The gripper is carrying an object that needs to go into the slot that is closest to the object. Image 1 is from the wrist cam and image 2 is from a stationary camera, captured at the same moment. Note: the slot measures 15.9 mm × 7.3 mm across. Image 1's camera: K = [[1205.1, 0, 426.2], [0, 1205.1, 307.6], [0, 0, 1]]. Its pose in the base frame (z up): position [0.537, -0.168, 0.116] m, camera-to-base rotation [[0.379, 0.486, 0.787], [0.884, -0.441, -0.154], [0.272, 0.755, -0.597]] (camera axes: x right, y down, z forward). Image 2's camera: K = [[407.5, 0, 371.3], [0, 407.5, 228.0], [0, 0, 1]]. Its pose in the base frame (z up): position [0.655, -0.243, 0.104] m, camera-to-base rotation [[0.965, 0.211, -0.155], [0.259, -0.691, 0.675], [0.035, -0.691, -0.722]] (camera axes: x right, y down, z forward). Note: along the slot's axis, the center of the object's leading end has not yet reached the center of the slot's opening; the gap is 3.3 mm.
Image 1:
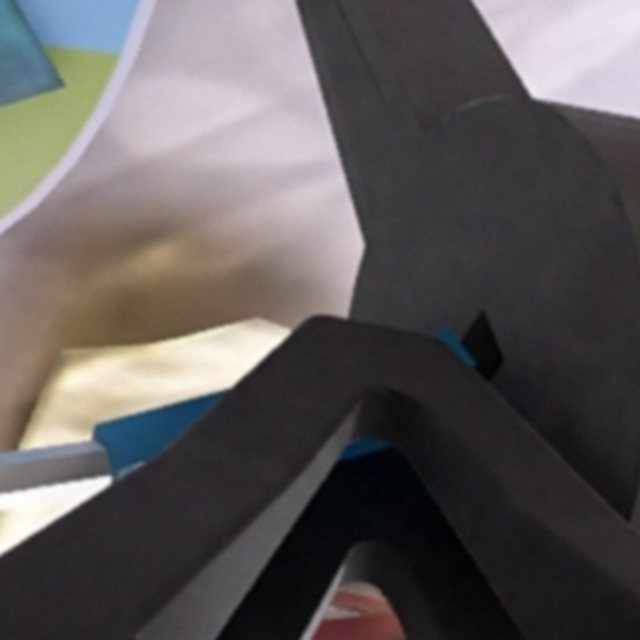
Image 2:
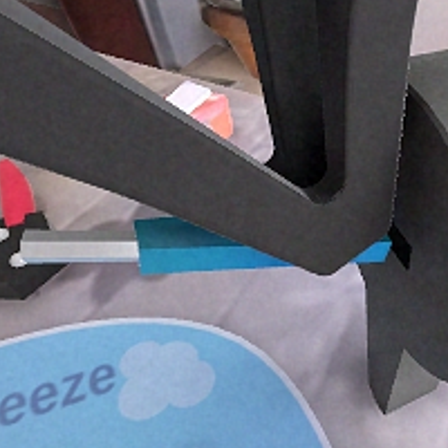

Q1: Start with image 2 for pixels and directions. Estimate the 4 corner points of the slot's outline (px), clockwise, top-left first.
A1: (372, 194), (412, 247), (408, 273), (371, 220)

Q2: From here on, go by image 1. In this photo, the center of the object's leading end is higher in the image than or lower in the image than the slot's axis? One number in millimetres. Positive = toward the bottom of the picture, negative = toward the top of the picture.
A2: 1

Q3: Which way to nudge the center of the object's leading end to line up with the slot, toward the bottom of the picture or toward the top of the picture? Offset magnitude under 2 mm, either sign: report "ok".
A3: ok

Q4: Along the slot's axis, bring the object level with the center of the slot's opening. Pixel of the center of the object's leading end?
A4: (470, 386)

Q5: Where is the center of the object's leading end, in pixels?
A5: (443, 385)

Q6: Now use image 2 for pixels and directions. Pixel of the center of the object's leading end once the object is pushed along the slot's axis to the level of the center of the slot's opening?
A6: (387, 223)

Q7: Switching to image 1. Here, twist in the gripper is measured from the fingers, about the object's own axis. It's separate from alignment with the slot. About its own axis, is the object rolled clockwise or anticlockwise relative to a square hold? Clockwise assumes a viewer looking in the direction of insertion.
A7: Clockwise

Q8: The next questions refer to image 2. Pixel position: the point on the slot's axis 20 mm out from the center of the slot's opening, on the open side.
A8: (292, 266)

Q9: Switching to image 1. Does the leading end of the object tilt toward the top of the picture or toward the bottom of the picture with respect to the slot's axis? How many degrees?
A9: Up, 12°

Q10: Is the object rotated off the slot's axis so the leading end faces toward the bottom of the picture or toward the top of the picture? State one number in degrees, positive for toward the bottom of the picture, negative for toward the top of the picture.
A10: -12

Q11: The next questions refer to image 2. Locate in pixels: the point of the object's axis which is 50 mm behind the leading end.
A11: (45, 250)

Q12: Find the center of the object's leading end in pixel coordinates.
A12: (372, 228)

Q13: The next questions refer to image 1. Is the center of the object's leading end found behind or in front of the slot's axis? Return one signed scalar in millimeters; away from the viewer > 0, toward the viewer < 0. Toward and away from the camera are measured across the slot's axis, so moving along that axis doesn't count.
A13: -2

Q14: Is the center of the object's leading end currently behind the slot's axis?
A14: No

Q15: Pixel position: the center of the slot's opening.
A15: (461, 380)

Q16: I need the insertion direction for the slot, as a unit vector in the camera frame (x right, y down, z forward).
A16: [0.87, 0.07, 0.49]

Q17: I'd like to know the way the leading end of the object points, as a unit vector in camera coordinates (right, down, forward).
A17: [0.74, -0.13, 0.67]

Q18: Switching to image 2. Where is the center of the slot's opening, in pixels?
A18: (389, 232)

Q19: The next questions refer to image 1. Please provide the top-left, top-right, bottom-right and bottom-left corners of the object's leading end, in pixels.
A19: (459, 326), (485, 361), (428, 441), (405, 407)

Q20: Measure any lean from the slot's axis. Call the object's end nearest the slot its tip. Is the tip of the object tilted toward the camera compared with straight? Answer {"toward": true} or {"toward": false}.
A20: {"toward": false}

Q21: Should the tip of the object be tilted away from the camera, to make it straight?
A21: No

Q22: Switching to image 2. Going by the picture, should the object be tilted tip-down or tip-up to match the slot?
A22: tip-up
